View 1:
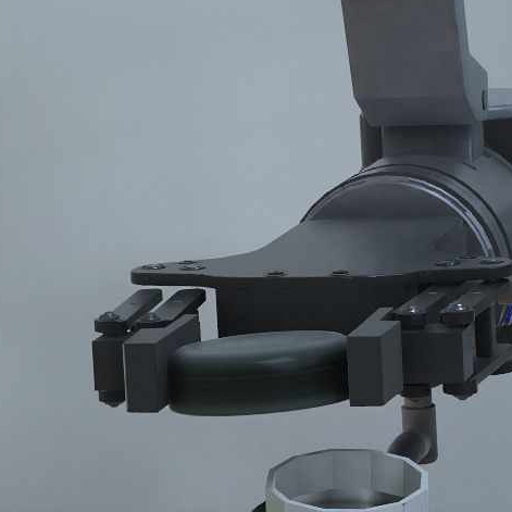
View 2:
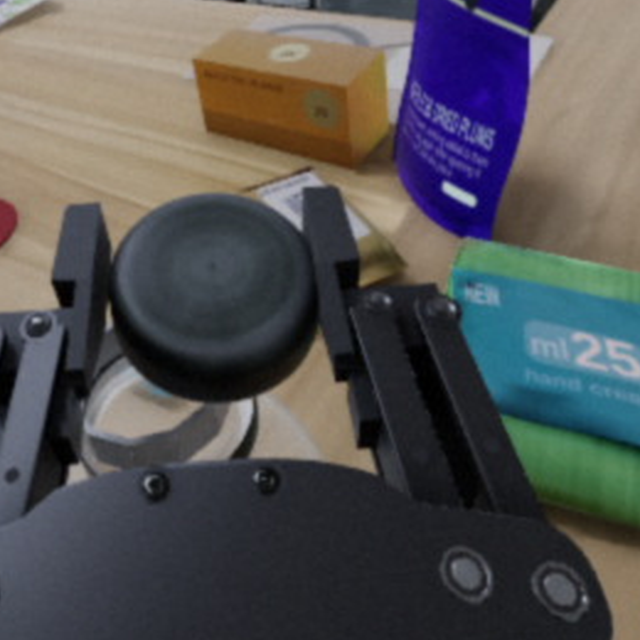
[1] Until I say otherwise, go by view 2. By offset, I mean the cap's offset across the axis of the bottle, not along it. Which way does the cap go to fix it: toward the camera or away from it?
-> Away from the camera, 4.1 mm.
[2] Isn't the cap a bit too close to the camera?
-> Yes
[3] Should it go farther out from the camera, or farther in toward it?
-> Farther out from the camera, 4.1 mm.
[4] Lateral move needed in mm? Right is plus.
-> -17.4 mm
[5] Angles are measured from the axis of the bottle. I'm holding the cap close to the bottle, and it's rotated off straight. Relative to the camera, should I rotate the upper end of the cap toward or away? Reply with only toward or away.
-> away
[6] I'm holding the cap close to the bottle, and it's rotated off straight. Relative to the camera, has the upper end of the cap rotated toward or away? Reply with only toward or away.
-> toward
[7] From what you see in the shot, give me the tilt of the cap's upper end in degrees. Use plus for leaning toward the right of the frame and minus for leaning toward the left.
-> 4°
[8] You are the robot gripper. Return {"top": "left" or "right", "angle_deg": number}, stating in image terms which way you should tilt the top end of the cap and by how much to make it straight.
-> {"top": "left", "angle_deg": 4}
